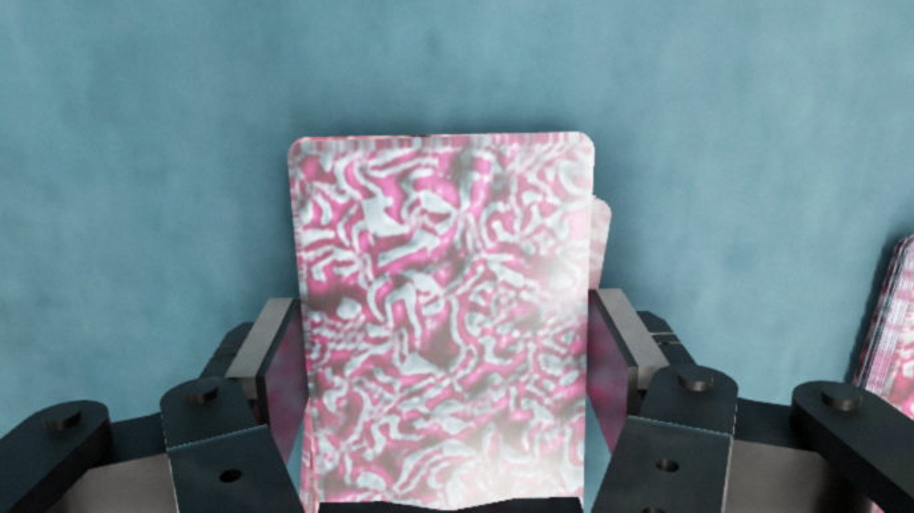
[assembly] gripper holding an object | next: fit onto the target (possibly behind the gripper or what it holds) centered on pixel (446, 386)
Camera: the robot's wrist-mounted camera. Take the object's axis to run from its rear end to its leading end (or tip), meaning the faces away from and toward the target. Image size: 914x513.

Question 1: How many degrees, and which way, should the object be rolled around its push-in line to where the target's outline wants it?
7° clockwise.
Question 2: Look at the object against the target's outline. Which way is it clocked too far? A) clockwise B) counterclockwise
B
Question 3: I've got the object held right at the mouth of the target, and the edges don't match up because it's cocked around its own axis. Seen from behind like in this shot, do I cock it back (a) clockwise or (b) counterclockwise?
a
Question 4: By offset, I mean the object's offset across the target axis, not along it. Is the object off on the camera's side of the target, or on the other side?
the camera's side
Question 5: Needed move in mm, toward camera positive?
-10 mm
